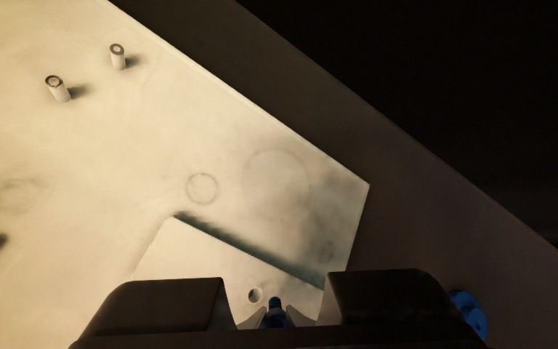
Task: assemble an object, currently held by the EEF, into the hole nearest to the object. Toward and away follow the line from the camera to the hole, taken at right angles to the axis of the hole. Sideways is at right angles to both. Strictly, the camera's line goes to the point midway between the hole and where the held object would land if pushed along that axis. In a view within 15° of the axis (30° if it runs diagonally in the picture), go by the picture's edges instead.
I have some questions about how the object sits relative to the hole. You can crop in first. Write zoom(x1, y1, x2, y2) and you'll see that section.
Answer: zoom(240, 240, 340, 340)
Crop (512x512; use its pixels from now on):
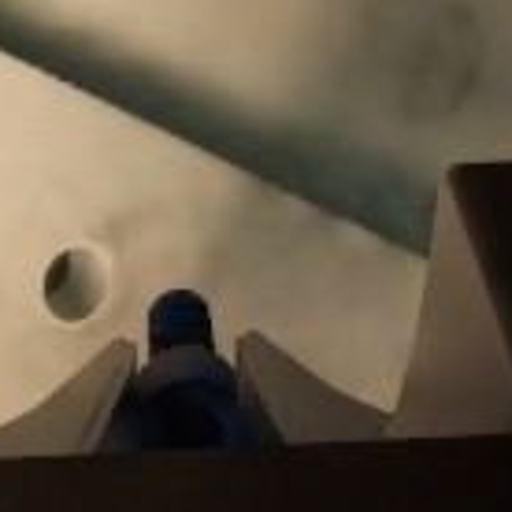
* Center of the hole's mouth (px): (76, 284)
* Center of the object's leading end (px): (178, 318)
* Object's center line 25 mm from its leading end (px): (189, 424)
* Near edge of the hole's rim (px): (48, 269)
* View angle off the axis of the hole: 25°
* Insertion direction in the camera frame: [-0.45, 0.19, 0.87]
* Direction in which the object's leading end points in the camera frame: [-0.06, 0.03, 1.00]
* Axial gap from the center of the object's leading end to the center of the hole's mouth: 14.5 mm
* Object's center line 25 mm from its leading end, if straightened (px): (278, 371)
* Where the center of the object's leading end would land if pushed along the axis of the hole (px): (131, 294)
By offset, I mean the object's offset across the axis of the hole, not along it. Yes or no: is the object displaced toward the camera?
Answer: No
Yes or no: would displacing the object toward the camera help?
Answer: Yes
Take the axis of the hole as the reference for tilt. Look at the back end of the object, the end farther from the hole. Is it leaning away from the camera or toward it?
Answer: Toward it
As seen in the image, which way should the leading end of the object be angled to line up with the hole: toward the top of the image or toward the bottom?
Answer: bottom
